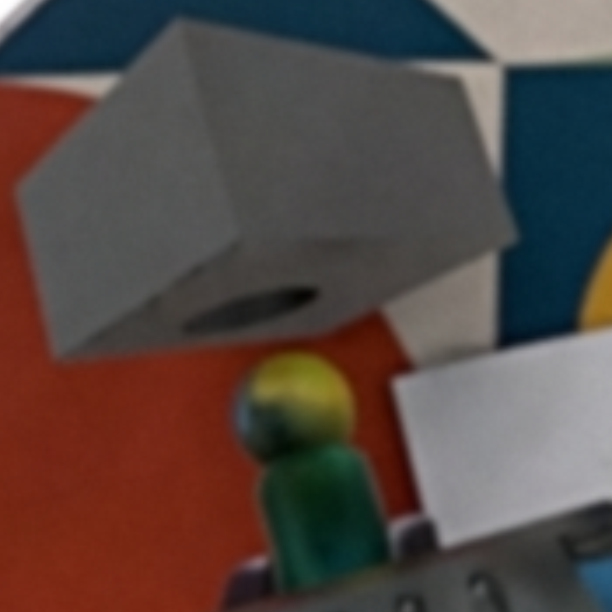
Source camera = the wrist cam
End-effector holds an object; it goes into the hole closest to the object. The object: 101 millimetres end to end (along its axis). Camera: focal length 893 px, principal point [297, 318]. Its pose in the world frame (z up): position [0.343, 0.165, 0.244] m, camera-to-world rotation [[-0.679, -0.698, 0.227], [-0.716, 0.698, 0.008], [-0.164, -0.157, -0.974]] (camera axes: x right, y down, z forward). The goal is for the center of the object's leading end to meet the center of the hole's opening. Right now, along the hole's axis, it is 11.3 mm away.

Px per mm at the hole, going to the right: 4.6
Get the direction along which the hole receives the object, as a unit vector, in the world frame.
[0.89, -0.46, 0.00]
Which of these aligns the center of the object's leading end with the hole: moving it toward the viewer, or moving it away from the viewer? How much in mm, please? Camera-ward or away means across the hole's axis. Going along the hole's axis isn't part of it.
Hard to tell from this view: probably between 6 mm toward and 9 mm away. I'd look again from closer, or from another side.
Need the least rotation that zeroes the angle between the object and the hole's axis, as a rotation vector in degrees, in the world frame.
[-3, -6, -2]
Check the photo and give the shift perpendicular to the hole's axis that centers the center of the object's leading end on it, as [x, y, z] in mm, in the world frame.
[1.2, 2.3, 1.2]
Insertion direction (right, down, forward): [-0.27, -0.94, 0.20]
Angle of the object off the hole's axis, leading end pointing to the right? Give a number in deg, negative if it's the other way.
-1
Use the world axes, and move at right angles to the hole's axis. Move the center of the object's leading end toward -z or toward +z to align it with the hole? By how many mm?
Hard to tell from this view: somewhere between 4 mm -z and 8 mm +z. I'd look again from closer, or from another side.
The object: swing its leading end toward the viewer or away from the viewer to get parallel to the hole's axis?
Toward
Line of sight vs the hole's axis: 77°
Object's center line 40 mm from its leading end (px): [330, 539]
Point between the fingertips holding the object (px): [344, 576]
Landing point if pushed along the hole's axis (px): [262, 309]
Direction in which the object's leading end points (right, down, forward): [-0.28, -0.91, 0.31]
